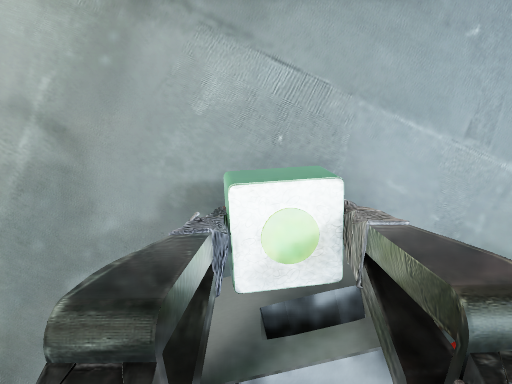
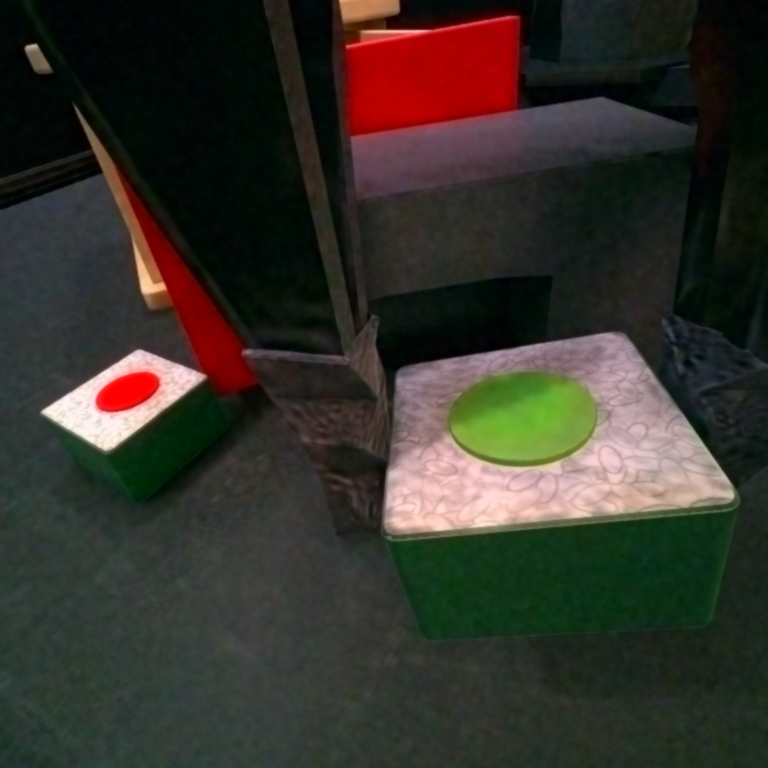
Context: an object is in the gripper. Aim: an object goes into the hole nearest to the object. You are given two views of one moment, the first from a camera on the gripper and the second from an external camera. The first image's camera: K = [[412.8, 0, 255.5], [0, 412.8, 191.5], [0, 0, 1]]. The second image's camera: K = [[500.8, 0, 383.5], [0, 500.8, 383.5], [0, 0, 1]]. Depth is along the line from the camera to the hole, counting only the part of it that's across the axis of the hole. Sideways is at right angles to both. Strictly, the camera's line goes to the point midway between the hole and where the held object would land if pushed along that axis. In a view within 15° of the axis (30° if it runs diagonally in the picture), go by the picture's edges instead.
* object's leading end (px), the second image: (511, 399)
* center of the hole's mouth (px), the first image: (315, 310)
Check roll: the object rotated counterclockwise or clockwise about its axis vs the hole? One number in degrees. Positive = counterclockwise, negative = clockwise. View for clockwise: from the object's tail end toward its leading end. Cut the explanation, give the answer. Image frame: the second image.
6.3
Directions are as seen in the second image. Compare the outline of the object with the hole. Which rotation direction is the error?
Counterclockwise
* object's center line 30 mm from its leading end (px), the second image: (545, 536)
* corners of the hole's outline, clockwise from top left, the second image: (331, 305), (553, 268), (542, 381), (354, 413)
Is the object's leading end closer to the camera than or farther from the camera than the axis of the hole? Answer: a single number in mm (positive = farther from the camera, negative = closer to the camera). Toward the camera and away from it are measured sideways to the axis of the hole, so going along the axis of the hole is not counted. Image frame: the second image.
6.1
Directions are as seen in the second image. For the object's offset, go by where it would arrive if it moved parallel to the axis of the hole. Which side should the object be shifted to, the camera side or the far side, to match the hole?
The camera side, 6.1 mm.
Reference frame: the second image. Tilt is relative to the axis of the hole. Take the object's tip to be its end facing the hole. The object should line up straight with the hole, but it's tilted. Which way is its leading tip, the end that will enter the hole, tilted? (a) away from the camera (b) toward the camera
a
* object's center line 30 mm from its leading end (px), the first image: (280, 194)
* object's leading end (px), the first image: (282, 274)
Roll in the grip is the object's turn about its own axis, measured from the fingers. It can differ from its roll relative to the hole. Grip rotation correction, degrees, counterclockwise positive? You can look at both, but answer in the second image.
-9.7°
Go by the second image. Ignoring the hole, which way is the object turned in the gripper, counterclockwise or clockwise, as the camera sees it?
It's turned counterclockwise in the gripper.
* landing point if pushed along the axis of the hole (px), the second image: (488, 354)
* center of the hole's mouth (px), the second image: (446, 346)
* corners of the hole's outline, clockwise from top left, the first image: (258, 307), (360, 283), (383, 314), (262, 342)
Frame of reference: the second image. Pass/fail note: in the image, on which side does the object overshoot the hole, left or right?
Right
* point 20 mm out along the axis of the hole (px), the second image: (472, 412)
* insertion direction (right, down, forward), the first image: [0.22, 0.96, 0.17]
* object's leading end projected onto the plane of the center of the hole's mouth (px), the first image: (291, 311)
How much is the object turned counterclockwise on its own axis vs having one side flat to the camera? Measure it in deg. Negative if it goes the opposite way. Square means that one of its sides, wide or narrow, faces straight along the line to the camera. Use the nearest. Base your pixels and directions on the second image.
-5.5
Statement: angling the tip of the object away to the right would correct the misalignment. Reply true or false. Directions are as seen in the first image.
true
